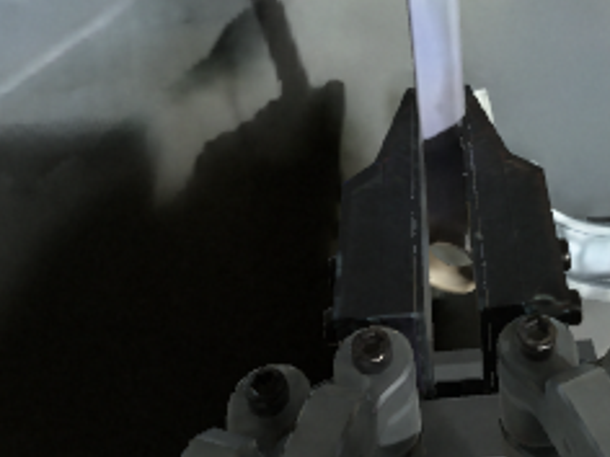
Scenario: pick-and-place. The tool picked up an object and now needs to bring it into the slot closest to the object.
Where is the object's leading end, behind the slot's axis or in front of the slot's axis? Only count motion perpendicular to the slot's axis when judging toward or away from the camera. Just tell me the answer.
behind
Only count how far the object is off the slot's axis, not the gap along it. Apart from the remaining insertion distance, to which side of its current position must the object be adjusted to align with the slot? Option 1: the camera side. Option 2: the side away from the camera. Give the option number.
1
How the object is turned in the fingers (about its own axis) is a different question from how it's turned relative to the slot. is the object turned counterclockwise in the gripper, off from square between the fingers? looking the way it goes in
no
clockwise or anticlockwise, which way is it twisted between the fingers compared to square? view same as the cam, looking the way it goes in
clockwise
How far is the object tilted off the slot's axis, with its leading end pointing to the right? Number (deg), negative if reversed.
0
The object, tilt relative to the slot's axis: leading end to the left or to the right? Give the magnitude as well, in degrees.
0 deg
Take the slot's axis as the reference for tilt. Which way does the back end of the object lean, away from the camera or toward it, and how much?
Toward the camera, 9 degrees.
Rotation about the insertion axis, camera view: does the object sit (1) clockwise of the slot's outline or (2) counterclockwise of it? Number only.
1
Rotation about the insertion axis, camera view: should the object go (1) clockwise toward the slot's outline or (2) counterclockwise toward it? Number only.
2
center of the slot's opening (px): (460, 380)
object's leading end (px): (451, 282)
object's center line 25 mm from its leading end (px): (445, 195)
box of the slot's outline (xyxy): [414, 360, 507, 401]
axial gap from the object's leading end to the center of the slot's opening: 26.2 mm
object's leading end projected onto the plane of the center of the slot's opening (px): (459, 375)
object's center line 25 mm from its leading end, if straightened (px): (443, 183)
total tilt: 9 deg
